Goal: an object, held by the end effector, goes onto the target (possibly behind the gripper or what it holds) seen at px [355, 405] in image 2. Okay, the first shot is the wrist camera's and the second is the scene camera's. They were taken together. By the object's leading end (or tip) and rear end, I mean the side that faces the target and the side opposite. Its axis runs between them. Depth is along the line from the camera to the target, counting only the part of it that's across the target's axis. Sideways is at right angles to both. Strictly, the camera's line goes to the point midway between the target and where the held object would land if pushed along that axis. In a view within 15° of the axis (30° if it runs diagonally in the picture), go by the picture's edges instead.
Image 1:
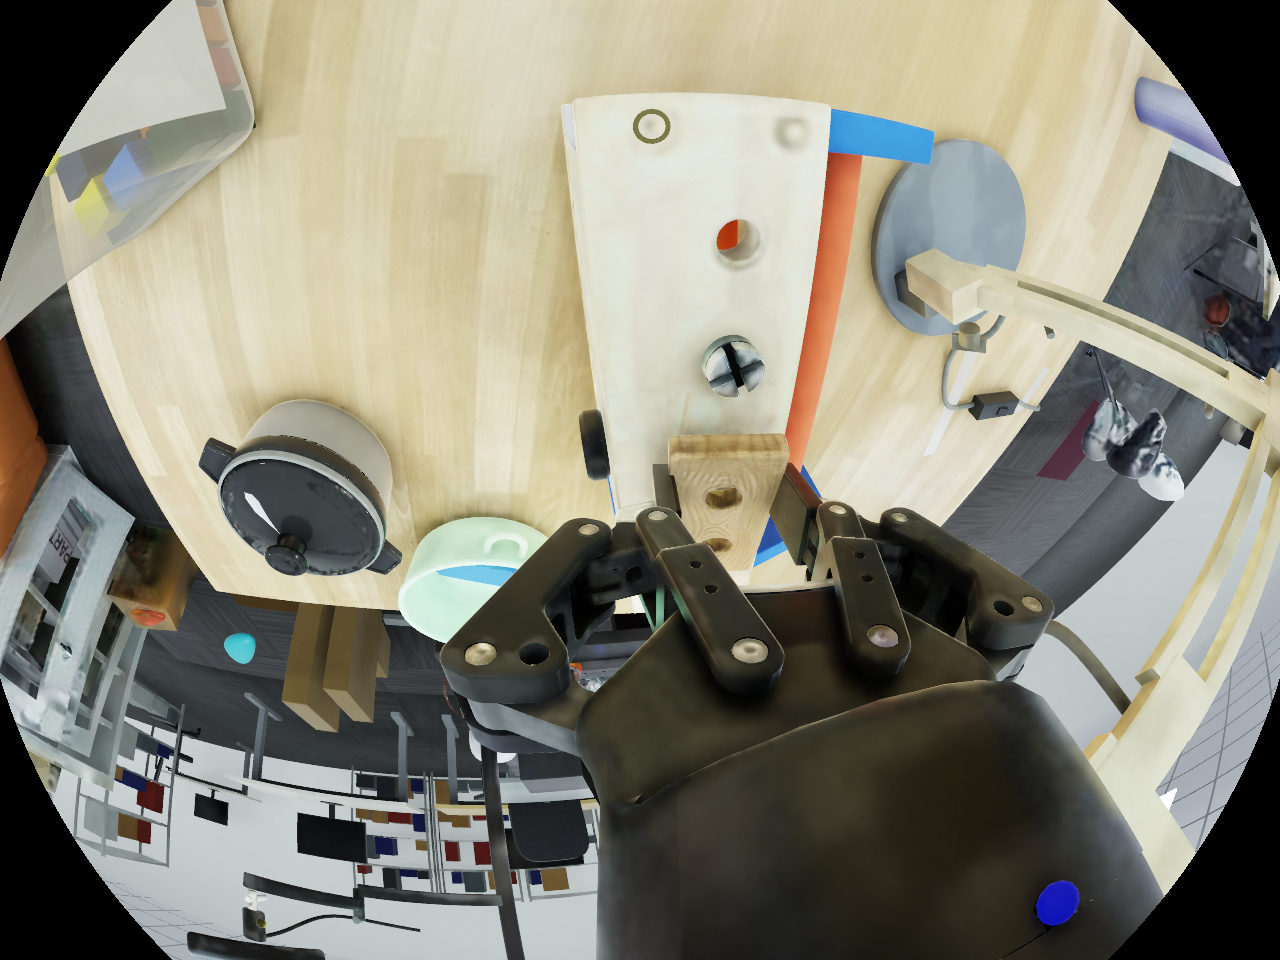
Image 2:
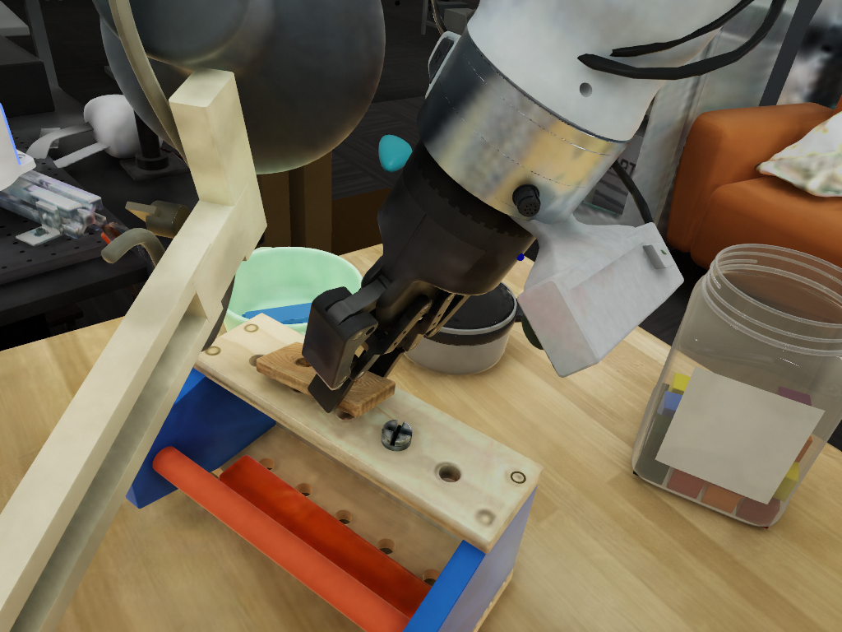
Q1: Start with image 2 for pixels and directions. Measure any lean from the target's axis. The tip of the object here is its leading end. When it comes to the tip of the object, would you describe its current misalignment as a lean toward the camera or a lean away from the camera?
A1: Toward
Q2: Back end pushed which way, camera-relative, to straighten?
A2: Toward the camera.
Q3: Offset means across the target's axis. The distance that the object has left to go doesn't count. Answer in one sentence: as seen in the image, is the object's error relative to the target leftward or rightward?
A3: Its error is leftward.
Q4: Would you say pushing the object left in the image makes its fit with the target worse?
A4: Yes
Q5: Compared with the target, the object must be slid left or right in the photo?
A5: Right
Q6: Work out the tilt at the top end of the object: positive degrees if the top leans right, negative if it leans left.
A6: +2°
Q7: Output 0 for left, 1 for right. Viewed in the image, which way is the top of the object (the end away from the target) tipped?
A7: 1
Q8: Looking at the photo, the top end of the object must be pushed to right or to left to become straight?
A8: left
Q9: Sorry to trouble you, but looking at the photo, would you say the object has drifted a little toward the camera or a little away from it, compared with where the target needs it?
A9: away
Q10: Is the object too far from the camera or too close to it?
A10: Too far from the camera, by 11.7 mm.
